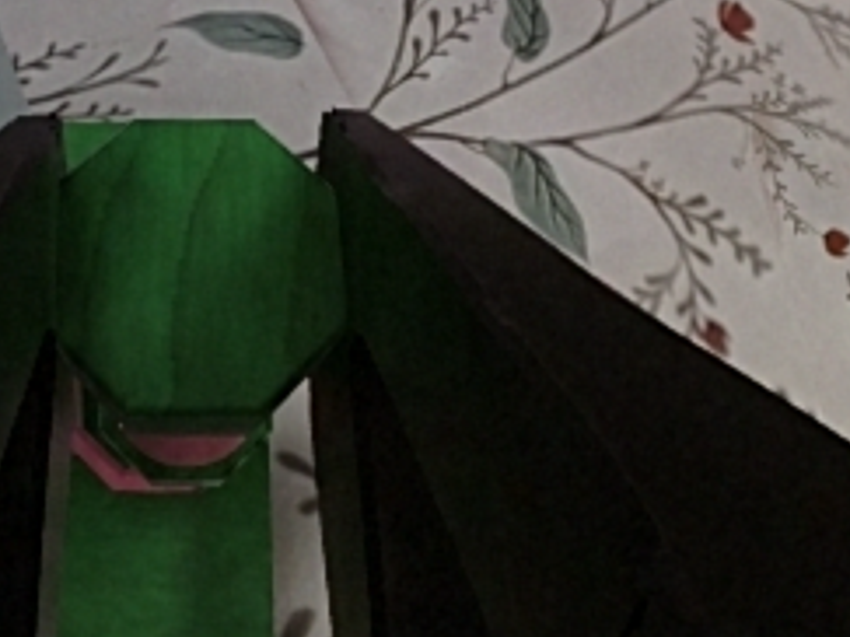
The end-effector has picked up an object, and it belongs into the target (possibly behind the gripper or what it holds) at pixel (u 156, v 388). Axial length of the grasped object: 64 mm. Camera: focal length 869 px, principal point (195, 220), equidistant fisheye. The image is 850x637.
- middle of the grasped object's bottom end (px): (185, 408)
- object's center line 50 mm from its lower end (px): (191, 310)
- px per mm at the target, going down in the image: 6.4
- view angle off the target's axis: 7 degrees
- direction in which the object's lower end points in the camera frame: [-0.02, 0.37, 0.93]
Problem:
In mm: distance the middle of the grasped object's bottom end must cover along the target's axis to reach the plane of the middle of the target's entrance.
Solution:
Can't tell exactly from nearly end-on: about 3 to 18 mm. A look from the side would settle it.
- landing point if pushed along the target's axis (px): (185, 417)
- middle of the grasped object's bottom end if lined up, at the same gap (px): (153, 377)
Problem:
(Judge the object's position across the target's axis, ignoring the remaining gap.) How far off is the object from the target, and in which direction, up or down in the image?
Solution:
4.4 mm down
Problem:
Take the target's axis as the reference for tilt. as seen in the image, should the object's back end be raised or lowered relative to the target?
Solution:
it should be lowered.
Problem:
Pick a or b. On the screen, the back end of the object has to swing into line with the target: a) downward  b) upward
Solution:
a
